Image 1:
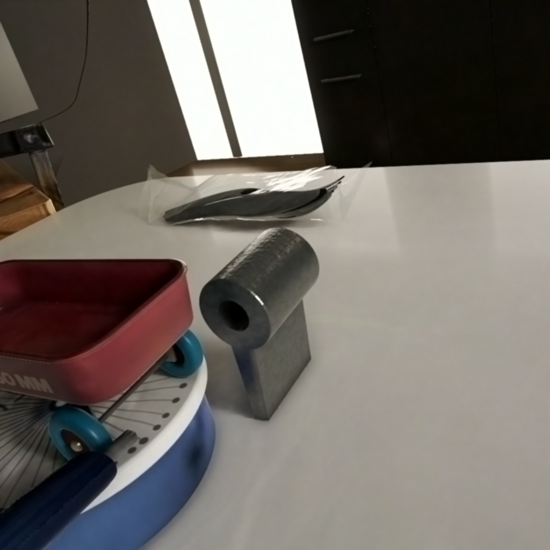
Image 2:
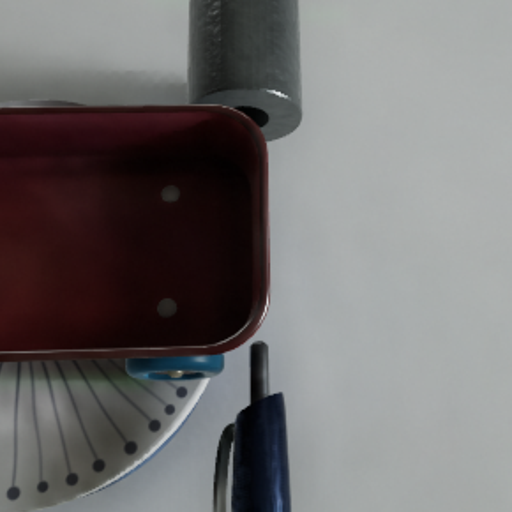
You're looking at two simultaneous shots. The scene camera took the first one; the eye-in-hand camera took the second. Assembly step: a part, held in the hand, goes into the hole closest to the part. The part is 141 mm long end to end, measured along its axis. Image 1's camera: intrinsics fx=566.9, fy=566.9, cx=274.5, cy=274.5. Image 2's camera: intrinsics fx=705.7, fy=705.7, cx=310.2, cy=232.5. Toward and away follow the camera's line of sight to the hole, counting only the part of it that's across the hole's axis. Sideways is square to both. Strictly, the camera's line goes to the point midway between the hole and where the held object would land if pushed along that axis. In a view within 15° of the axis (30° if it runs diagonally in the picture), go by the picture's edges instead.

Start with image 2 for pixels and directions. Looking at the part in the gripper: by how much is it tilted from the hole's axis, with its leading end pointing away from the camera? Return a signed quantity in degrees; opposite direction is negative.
+8.0
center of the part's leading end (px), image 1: [134, 433]
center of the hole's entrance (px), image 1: [233, 316]
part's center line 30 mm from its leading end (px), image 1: [39, 516]
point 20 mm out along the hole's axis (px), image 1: [199, 352]
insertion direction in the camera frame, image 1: [0.47, -0.50, 0.73]
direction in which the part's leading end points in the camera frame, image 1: [0.49, -0.38, 0.79]
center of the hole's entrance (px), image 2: [244, 118]
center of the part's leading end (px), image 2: [258, 342]
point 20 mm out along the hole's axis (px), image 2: [245, 195]
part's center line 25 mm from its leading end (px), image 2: [260, 461]
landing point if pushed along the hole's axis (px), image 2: [256, 119]
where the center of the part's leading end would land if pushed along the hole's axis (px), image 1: [241, 317]
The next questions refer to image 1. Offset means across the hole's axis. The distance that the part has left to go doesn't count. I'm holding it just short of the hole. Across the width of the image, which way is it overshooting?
To the right.
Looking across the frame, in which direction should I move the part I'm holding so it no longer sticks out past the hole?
To the left.
